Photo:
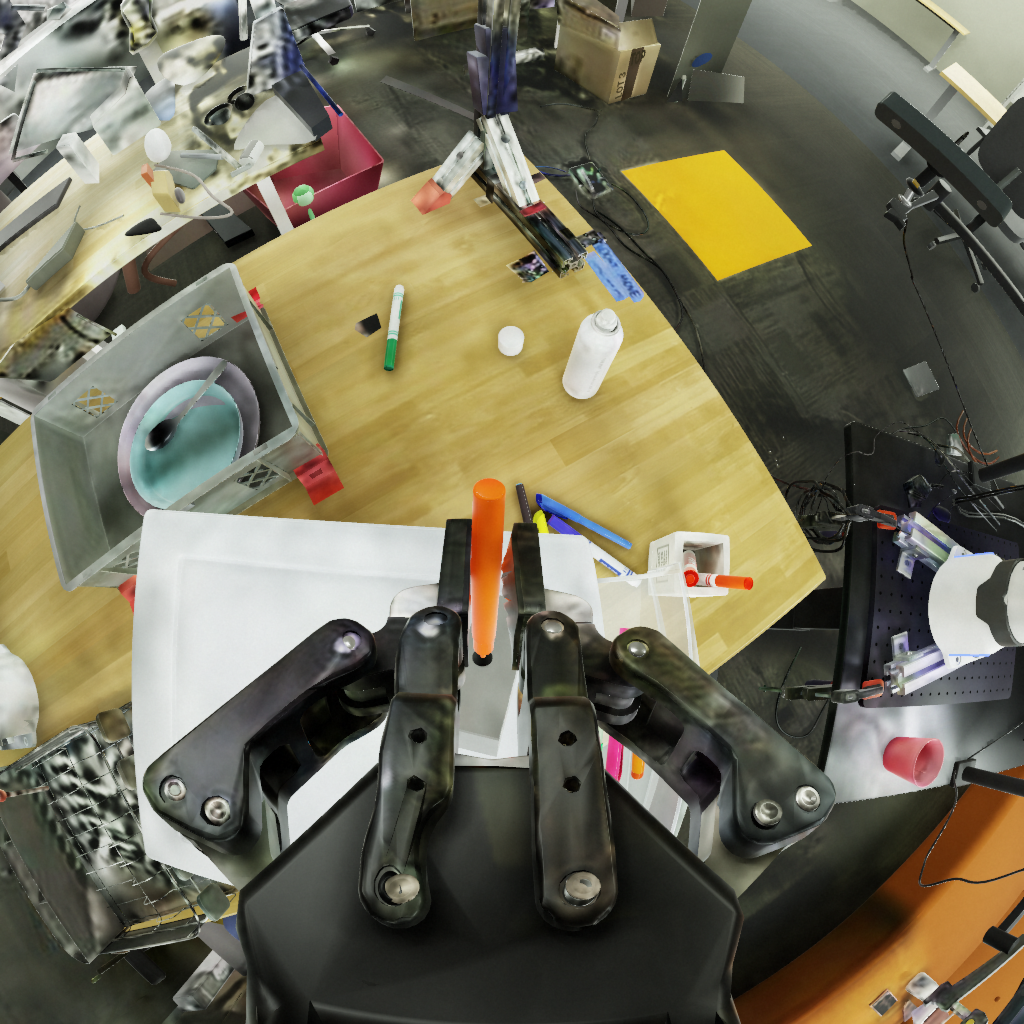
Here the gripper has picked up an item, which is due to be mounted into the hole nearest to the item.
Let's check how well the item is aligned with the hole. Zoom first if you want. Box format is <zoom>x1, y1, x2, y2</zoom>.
<zoom>430, 590, 560, 720</zoom>
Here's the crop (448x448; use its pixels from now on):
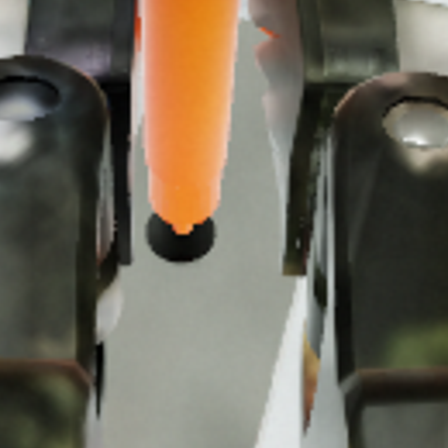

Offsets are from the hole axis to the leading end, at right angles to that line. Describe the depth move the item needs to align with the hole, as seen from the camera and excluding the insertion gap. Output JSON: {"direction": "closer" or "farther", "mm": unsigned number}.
{"direction": "farther", "mm": 9.4}

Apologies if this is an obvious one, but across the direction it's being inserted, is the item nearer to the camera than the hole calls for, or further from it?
nearer

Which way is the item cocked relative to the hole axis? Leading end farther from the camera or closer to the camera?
farther

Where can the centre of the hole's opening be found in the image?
(180, 232)

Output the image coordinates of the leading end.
(182, 228)

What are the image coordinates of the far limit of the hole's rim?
(181, 202)

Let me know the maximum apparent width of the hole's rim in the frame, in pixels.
71 px

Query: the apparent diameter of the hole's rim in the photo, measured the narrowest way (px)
61 px

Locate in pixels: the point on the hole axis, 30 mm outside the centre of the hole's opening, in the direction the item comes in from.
(185, 108)

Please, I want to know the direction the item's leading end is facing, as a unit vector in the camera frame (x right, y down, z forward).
[-0.06, 0.66, 0.75]

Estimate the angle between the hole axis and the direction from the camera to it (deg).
29°

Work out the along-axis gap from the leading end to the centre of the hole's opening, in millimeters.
17.8 mm

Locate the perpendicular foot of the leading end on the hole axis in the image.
(183, 162)

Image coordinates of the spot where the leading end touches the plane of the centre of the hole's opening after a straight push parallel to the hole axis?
(180, 295)

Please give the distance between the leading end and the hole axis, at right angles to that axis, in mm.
9.4 mm
